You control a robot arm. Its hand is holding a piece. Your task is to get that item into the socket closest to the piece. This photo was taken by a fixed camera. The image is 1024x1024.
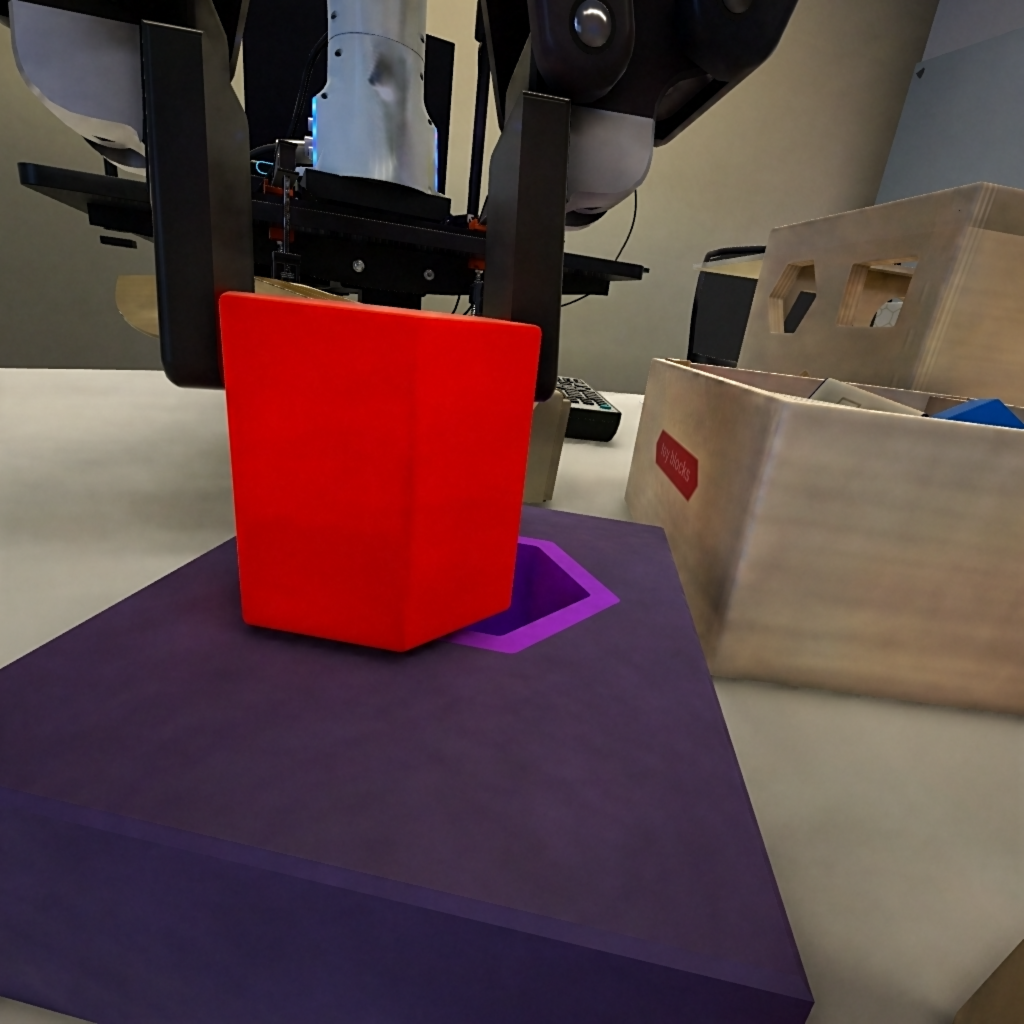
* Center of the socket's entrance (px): [455, 571]
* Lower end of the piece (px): [373, 587]
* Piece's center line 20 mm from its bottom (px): [375, 458]
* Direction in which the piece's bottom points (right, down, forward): [-0.10, 0.93, 0.34]
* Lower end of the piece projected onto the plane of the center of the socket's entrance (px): [372, 601]

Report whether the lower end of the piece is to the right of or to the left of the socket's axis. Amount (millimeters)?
13.0 mm left

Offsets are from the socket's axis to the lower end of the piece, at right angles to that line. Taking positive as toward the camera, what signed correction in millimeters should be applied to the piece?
-11.4 mm

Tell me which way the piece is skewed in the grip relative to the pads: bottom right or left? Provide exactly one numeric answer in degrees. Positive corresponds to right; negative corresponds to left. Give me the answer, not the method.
-1
